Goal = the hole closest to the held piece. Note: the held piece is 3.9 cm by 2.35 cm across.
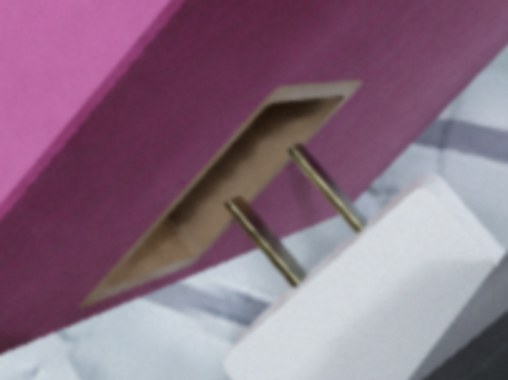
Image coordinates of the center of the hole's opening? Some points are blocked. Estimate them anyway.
(229, 188)

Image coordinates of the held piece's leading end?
(262, 172)

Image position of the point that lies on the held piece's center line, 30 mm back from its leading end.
(388, 321)

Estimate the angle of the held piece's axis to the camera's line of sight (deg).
84.9°

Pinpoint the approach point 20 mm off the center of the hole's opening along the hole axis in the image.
(311, 288)

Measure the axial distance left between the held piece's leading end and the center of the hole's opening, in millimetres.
1.5 mm

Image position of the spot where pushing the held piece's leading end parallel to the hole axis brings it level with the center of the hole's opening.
(256, 165)

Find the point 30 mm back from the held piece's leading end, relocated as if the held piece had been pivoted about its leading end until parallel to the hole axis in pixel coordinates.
(388, 323)

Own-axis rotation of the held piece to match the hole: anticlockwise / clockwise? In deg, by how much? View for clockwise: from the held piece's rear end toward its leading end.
anticlockwise, 14.5°

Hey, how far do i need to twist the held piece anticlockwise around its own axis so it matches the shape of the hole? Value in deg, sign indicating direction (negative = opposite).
14.5

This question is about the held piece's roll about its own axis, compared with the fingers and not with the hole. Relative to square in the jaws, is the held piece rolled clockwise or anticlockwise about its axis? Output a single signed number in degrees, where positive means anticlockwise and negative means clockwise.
-9.8

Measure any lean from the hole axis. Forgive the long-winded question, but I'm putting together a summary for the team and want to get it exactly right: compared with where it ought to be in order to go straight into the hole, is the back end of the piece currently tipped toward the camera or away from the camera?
Away

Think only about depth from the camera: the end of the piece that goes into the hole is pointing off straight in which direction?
Toward the camera

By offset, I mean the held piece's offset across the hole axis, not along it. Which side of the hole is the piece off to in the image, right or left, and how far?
Right, 5.2 mm

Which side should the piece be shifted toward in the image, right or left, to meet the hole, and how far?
Left, 5.2 mm

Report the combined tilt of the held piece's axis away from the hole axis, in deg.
10.2°
